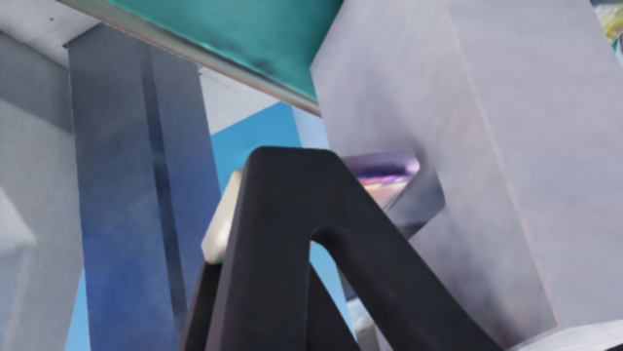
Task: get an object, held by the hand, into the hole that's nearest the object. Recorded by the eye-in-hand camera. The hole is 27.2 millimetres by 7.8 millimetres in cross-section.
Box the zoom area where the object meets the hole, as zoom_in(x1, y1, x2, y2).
zoom_in(180, 1, 530, 351)
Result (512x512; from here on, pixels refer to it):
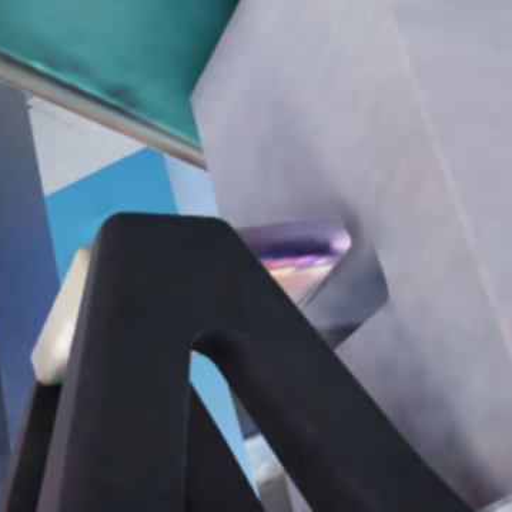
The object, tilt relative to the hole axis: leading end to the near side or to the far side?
far side
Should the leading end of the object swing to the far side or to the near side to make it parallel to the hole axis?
near side
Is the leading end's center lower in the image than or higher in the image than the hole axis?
higher
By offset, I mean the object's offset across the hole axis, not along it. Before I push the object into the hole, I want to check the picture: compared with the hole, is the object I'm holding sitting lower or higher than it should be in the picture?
higher
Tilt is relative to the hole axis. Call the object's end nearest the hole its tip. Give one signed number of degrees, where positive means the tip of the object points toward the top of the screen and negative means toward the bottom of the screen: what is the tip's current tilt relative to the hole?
5
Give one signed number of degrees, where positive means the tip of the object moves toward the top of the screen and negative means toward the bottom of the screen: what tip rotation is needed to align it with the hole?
-5
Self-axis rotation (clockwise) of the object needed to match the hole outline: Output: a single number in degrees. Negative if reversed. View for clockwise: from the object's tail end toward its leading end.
6
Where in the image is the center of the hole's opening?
(331,316)
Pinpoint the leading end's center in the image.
(305,281)
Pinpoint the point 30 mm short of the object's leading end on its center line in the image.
(84,317)
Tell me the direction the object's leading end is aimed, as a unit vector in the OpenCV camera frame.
[0.87, -0.12, 0.47]
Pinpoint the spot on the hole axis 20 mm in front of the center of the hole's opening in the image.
(184,327)
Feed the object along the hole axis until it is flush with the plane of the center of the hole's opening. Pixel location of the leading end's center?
(329,280)
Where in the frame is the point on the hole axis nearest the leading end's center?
(307,318)
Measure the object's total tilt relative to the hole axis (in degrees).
8°
